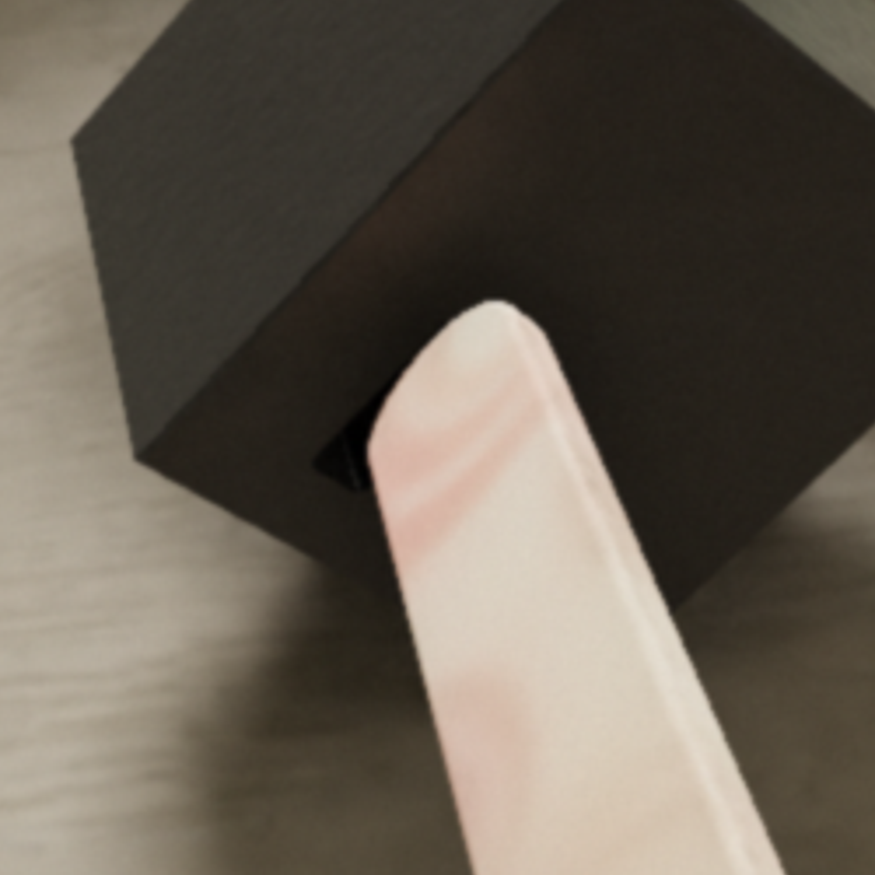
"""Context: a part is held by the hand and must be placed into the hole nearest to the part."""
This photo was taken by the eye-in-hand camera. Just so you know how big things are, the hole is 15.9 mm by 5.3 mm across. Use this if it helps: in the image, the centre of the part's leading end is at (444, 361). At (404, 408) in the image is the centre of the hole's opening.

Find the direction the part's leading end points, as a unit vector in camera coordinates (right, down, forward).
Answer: [-0.13, -0.44, 0.89]

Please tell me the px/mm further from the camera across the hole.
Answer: 10.7

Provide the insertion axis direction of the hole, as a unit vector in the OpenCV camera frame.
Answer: [-0.21, -0.62, 0.76]

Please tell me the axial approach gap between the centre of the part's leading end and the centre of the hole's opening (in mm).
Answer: 8.7

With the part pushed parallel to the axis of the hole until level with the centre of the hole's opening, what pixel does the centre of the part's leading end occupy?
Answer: (417, 290)

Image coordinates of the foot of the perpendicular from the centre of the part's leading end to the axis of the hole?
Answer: (429, 481)

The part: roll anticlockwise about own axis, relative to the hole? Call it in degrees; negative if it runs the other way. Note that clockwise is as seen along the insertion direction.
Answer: -2

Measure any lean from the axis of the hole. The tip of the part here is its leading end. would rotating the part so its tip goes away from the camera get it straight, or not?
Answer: no

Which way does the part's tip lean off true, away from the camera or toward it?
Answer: Away

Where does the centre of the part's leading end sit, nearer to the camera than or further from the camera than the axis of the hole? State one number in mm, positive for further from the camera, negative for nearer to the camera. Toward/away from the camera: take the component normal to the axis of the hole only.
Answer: -9.7

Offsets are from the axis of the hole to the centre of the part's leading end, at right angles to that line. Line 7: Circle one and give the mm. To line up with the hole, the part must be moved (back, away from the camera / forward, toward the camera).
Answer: Back, away from the camera, 9.7 mm

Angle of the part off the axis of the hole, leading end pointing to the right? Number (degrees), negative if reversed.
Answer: 1
